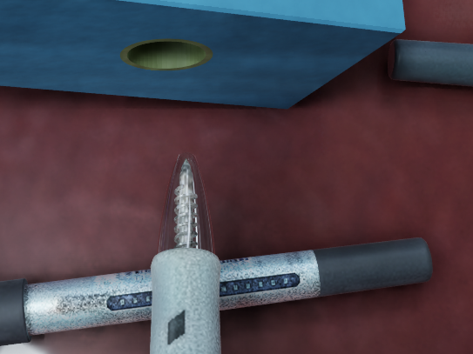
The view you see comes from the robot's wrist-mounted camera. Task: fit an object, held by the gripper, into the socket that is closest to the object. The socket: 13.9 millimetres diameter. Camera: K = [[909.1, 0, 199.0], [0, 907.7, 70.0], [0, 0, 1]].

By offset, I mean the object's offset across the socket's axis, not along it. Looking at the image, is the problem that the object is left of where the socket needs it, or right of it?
It's right of it.

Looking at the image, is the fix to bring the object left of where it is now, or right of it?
The fix is to bring it left.

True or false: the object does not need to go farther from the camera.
False

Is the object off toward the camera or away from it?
toward

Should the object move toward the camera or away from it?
away

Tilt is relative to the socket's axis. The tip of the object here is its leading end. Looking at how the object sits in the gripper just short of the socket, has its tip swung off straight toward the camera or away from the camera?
Its tip has swung 10° away from the camera.

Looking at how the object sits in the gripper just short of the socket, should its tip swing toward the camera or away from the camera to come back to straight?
Its tip should swing 10° toward the camera.

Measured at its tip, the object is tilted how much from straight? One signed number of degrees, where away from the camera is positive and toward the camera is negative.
+10°
